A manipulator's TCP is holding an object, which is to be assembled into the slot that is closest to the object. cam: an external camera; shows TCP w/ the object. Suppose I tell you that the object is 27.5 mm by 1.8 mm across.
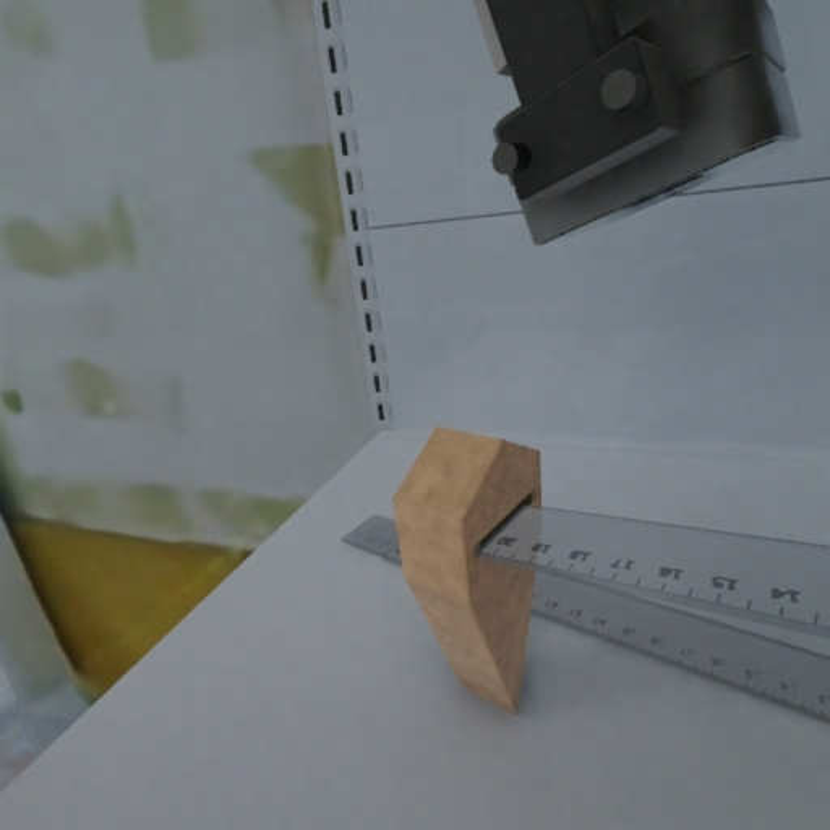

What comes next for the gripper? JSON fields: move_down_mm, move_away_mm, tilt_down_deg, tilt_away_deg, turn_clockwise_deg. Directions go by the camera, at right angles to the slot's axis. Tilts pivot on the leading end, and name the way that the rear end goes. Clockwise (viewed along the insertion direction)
{"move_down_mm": -2.7, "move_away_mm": 2.8, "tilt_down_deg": 6, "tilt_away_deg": 5, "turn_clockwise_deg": 0}
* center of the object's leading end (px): (501, 529)
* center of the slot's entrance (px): (507, 521)
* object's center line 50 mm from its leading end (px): (703, 565)
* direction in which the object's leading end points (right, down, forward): [-0.76, -0.01, 0.65]
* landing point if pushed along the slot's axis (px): (500, 529)
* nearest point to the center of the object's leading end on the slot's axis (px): (508, 521)
